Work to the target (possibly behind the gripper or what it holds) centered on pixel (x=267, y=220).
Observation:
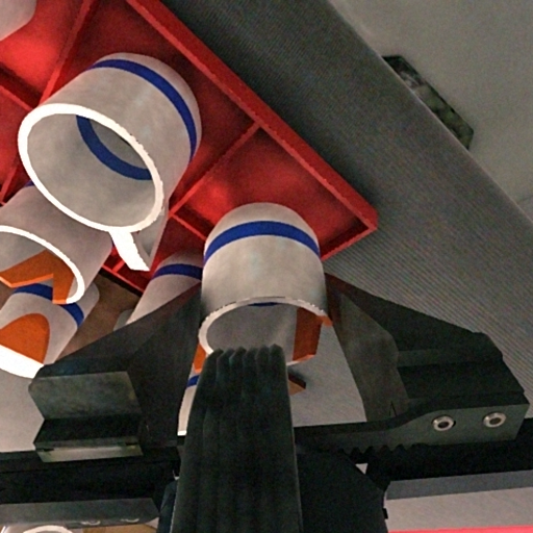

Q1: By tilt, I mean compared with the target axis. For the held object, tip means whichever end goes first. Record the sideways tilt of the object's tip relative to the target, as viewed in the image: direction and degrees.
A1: Left, 14°
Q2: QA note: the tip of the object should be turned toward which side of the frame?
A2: Right
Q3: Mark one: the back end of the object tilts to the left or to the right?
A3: right
